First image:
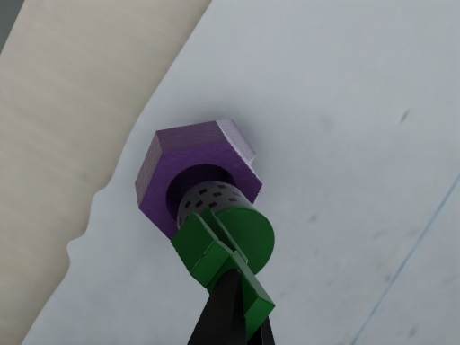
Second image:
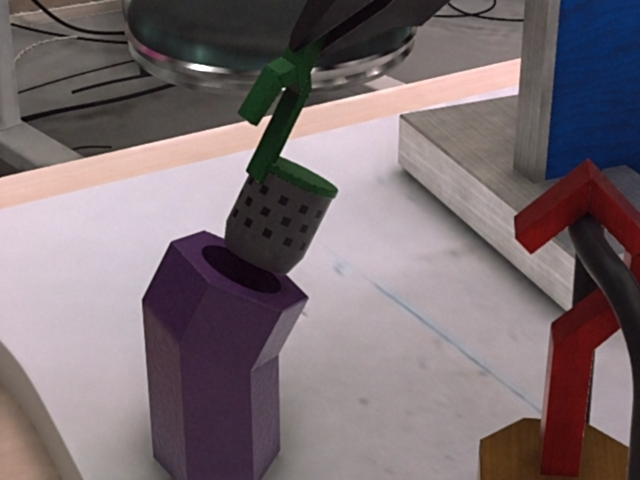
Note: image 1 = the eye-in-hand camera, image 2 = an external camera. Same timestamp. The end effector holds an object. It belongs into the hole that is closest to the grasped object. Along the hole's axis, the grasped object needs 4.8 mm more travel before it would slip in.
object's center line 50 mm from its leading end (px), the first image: (265,291)
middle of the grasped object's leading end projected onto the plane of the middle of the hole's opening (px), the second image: (248,272)
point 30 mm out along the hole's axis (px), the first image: (221,245)
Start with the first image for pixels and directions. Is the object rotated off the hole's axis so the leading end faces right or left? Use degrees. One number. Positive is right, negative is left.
-7
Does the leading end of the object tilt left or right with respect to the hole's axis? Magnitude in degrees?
left, 7°
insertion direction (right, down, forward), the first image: [-0.23, -0.43, 0.87]
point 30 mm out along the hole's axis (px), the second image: (289,177)
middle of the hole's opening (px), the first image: (202,197)
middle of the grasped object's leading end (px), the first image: (207,208)
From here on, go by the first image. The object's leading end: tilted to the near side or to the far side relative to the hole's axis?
far side
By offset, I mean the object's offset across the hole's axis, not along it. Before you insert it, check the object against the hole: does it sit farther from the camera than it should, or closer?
Farther
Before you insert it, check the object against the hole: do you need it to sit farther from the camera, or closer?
Closer
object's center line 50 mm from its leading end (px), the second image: (334,97)
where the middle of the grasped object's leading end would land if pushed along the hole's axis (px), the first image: (205,201)
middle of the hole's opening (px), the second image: (241,268)
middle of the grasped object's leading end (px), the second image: (255,257)
